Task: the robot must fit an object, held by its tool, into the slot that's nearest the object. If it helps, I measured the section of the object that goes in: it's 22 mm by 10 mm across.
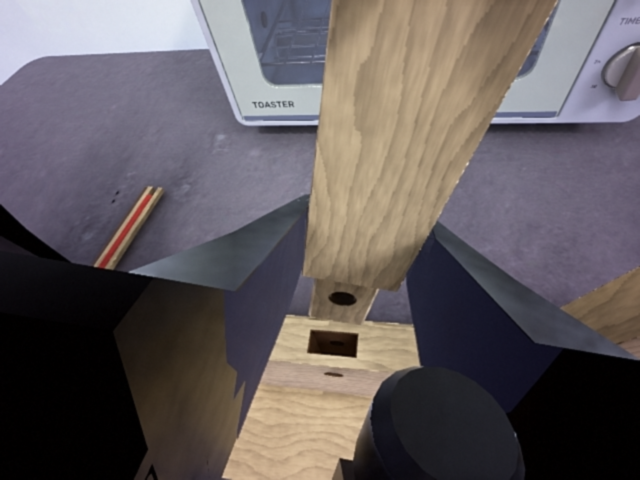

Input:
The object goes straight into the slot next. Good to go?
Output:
No. Tilt the object's tail end 13.6 deg left, pivoting on its leading end. Move the object 5.4 mm left and 0.8 mm toward the camera. Then slide it straight in.

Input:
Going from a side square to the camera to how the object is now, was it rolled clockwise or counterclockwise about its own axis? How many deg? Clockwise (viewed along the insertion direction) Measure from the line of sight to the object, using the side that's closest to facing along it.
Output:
Counterclockwise, 9.1 deg
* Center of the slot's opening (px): [332, 343]
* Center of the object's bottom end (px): [336, 310]
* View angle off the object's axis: 27.6 deg
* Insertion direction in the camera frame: [0.13, 0.55, 0.82]
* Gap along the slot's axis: 34.7 mm
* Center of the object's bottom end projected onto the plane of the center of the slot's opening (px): [343, 338]
